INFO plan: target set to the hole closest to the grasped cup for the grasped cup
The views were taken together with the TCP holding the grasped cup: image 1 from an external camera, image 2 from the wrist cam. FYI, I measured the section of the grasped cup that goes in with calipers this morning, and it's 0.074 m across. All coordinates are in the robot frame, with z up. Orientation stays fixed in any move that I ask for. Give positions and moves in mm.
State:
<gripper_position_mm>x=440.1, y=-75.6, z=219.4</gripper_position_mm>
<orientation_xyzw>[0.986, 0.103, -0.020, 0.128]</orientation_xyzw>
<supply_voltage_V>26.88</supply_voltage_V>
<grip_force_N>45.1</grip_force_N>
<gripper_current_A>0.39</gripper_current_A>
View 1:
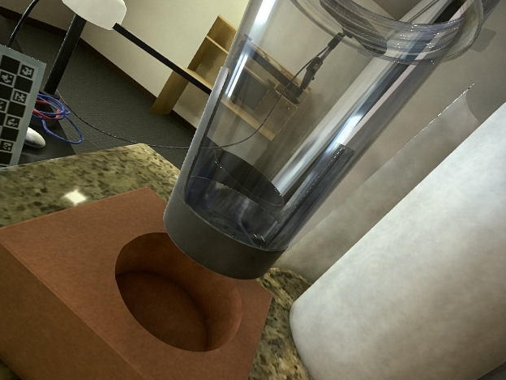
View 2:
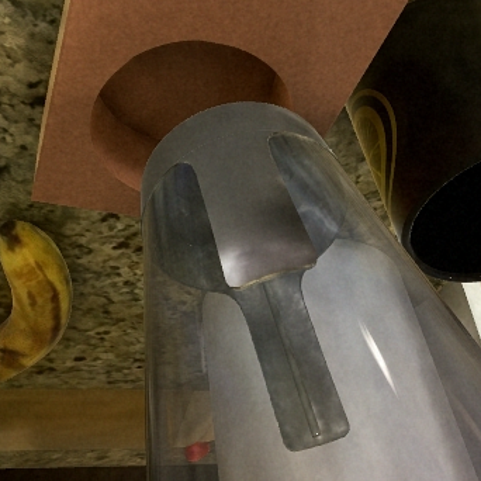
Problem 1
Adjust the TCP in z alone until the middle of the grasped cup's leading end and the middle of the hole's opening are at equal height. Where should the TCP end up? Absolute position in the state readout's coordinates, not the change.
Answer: x=440.1, y=-75.6, z=192.4
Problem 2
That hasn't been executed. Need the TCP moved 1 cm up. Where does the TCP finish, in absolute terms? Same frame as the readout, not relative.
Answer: x=440.1, y=-75.6, z=229.4
